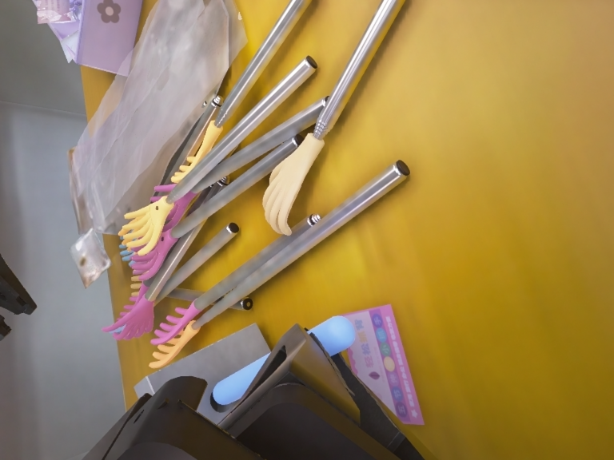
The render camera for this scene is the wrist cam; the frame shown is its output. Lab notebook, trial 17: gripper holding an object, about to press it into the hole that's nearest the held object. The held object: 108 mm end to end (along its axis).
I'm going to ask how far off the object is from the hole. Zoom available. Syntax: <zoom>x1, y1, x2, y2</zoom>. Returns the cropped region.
<zoom>180, 350, 280, 450</zoom>
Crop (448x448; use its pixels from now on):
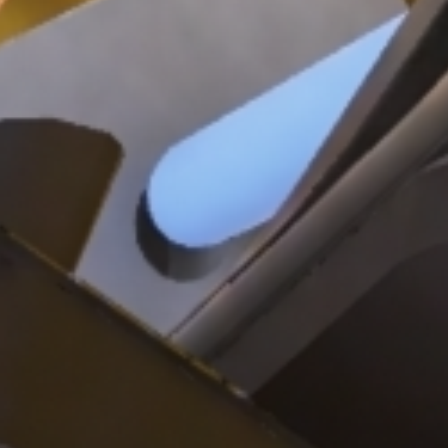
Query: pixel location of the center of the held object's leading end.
[188, 197]
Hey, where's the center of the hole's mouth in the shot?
[184, 223]
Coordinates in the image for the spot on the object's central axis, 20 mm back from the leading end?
[263, 158]
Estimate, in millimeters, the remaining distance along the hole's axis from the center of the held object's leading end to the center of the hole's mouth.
2.5 mm
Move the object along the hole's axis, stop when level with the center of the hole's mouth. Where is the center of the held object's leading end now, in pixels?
[179, 202]
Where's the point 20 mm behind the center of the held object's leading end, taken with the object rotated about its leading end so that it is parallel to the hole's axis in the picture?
[264, 154]
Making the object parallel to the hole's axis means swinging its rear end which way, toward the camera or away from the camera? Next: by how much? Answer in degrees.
1° away
